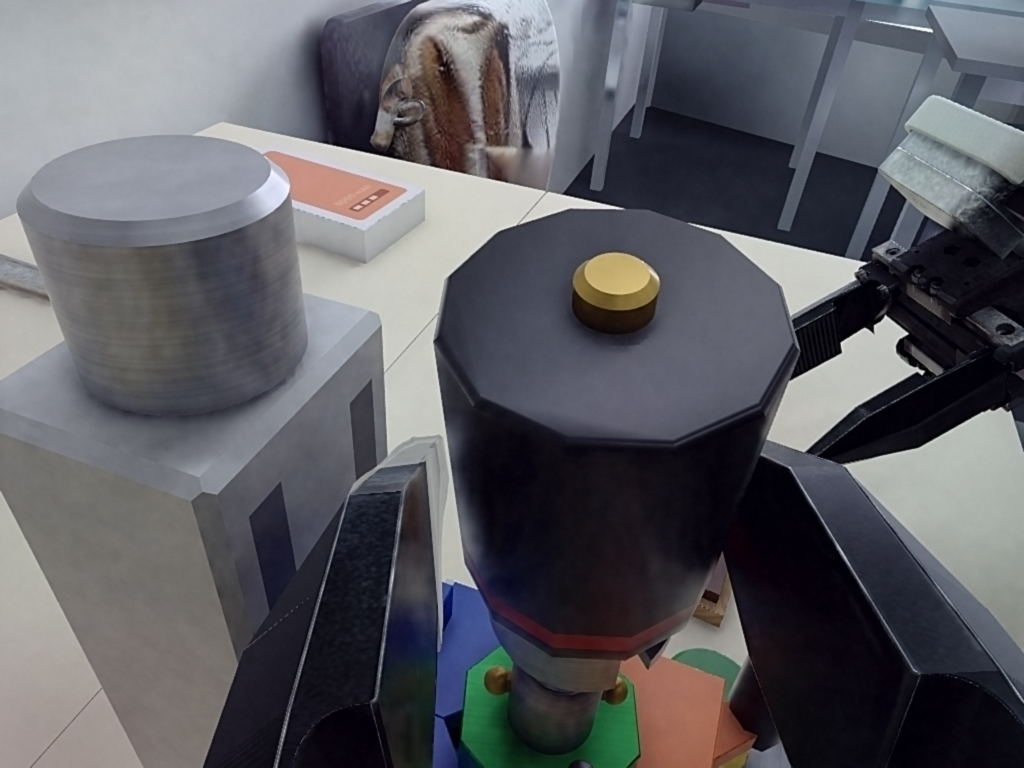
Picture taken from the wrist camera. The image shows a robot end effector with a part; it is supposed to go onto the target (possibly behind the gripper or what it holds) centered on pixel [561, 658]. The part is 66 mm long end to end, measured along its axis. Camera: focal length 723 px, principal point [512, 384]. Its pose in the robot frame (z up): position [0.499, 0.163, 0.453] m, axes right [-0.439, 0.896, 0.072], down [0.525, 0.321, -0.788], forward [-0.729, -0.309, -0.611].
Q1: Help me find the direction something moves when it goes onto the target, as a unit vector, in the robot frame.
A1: [0.00, 0.00, -1.00]
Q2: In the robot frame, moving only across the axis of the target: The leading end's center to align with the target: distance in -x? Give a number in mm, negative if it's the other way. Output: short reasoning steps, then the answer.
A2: Move right ≈ -1.0 mm, along [-0.21, 0.98, 0.00]
Move away from the camera ≈ -7.4 mm, along [-0.98, -0.21, 0.00]
x: -1.0 × -0.21 + -7.4 × -0.98 = 7.5 mm
Answer: -7.5
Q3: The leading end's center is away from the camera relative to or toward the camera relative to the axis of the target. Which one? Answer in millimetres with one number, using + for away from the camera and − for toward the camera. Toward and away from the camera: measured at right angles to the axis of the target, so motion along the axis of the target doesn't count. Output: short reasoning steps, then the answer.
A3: Leading end at [581, 596], target at [561, 658]
Gap along the axis ≈ 6.6 mm
Pushed straight on, it lands at [575, 620]
Its miss has a component of 40.0 px away from the camera
Scale that way ≈ 5.41 px/mm
Offset = 40.0 / 5.41 = 7.4 mm
Answer: 7.4
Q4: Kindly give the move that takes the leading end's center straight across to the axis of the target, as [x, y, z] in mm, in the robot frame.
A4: [7.5, 0.5, 0.0]
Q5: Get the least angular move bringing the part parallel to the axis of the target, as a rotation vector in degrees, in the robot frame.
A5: [0, -11, 0]
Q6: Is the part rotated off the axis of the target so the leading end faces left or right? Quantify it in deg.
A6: right, 3 degrees
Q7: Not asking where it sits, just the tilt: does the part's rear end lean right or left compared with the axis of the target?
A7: left
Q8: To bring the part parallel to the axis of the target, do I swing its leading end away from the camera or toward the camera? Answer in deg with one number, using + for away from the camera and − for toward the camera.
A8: -11
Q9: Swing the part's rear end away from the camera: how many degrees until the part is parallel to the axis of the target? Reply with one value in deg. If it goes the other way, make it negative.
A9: 11
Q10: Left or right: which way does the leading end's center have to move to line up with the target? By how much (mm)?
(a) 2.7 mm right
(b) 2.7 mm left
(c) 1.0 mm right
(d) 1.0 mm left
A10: d
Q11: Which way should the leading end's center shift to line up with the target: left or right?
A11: left
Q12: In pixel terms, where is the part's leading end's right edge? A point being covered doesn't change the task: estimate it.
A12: [675, 618]
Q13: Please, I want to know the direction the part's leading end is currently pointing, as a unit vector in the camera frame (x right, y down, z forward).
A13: [0.02, 0.67, 0.74]
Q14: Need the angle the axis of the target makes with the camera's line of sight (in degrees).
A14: 32 degrees
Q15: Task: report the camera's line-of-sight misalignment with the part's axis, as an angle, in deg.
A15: 26 degrees
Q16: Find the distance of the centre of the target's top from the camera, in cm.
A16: 12.2 cm
